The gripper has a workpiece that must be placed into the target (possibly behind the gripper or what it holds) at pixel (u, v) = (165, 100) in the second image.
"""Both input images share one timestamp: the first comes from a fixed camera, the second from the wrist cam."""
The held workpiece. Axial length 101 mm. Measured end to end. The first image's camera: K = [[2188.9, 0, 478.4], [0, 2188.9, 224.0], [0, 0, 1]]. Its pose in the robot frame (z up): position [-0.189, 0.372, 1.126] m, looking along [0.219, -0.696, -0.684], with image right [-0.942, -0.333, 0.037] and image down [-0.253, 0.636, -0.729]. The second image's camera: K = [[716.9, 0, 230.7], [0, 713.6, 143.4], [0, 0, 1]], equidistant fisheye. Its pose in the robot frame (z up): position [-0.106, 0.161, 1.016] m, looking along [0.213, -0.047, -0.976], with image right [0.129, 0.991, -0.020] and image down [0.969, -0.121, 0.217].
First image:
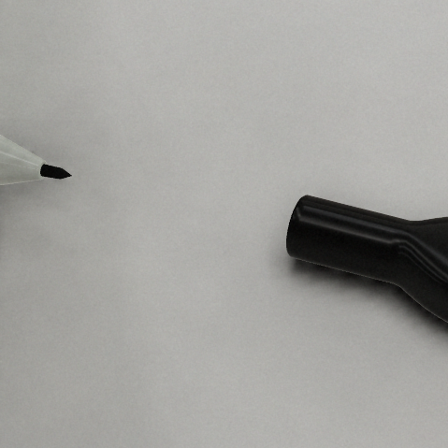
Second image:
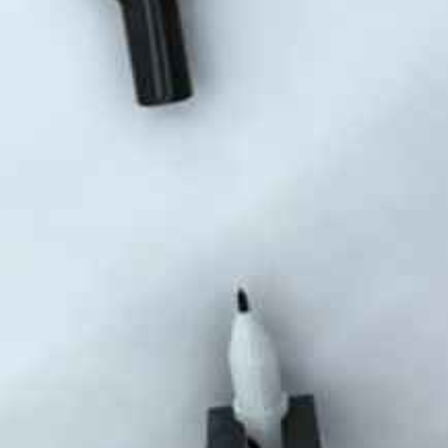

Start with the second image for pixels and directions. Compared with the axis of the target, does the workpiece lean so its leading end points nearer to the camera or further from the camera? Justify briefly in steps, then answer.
Leading end at [239, 286]
30 mm back along its center line: [263, 416]
If it were straight, that would be at [262, 422]
The difference has a component of 5.6 px further from the camera
At about 2.85 px/mm, that's 5.6 / 2.85 = 2.0 mm
Its tail end leans asin(2.0 / 30) = 4° that way, so its leading end points nearer to the camera
Answer: nearer
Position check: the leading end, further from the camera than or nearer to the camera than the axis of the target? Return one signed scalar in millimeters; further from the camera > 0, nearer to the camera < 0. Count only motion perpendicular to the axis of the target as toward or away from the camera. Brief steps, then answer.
The second image: leading end at [239, 286], target at [165, 100]
The first image: leading end at [72, 175], target at [297, 225]
Let g be the gap along the axis, d the offset away from the second image's camera, and s the offset to the right in the second image
s ≈ 7.3 mm
In the second image it looks 34.5 mm out along the axis: 0.99 g - 0.14 d = 34.5
In the first image it looks 1.0 mm across the axis (down is positive): 0.62 d + 0.78 s = 1.0
Solving: g = 33.8 mm, d = -7.6 mm
Answer: -7.6
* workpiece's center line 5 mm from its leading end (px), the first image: [43, 170]
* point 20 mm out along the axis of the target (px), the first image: [178, 195]
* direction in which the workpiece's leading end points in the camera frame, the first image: [0.95, 0.18, -0.25]
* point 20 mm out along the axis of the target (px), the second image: [184, 208]
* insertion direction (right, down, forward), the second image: [-0.15, -0.96, -0.22]
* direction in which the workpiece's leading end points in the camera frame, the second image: [-0.16, -0.95, -0.28]
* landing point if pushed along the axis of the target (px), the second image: [209, 100]
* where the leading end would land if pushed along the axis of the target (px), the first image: [276, 227]
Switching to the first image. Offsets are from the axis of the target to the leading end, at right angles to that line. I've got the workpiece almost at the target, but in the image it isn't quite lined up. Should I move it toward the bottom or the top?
top
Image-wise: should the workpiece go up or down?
Up
